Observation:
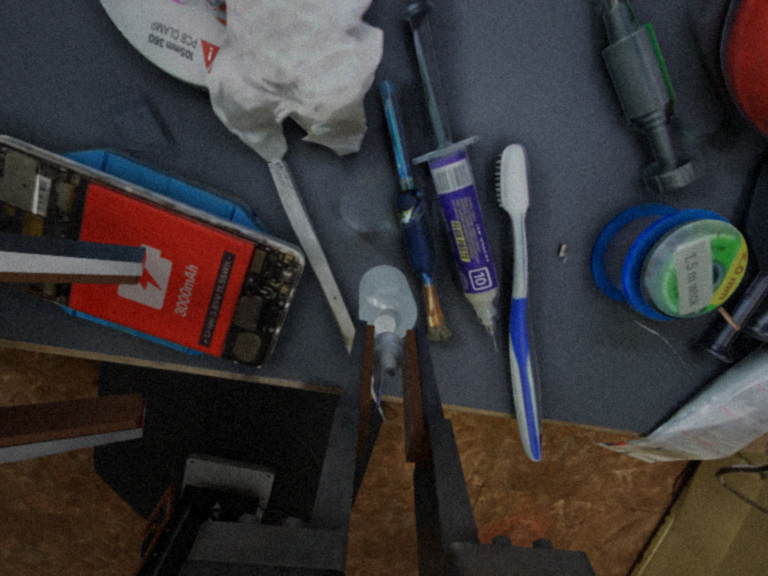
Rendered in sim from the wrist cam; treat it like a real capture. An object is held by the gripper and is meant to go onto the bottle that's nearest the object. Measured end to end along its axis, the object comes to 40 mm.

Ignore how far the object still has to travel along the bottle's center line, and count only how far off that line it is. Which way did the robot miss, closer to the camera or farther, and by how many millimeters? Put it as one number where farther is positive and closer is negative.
+3.3 mm
